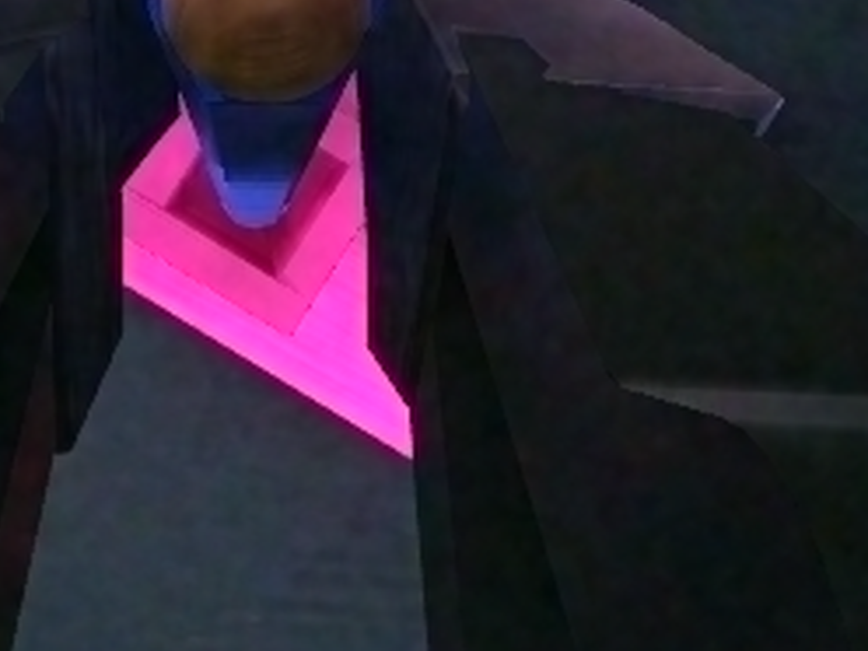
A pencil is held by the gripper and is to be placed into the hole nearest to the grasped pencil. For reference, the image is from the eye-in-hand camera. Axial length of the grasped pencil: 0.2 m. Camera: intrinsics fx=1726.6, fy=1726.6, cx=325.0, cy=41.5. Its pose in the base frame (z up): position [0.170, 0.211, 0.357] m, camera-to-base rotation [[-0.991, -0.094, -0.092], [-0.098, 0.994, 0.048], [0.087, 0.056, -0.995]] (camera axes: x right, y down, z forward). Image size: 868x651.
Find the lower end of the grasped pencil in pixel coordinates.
[255, 193]
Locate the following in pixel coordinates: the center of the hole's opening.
[256, 187]
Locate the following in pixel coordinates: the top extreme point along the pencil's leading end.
[255, 158]
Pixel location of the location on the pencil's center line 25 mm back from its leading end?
[256, 184]
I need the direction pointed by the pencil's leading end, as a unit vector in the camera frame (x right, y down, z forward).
[-0.04, 0.14, 0.99]
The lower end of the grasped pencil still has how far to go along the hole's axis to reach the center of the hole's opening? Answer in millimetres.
Can't tell exactly from nearly end-on: probably 0 to 15 mm. A look from the side would help.
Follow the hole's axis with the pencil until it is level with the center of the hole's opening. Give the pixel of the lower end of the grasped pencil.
[254, 191]
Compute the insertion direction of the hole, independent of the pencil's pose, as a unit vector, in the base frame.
[0.00, 0.00, -1.00]
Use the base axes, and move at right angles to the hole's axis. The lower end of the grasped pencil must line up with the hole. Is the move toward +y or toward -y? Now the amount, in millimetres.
1 mm -y
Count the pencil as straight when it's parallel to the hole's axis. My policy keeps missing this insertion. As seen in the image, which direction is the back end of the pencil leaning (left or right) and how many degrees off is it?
Left, 2 degrees
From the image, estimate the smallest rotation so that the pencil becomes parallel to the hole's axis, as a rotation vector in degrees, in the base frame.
[-11, -4, 0]
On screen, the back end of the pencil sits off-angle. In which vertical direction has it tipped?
Up
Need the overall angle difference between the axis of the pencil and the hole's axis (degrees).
11
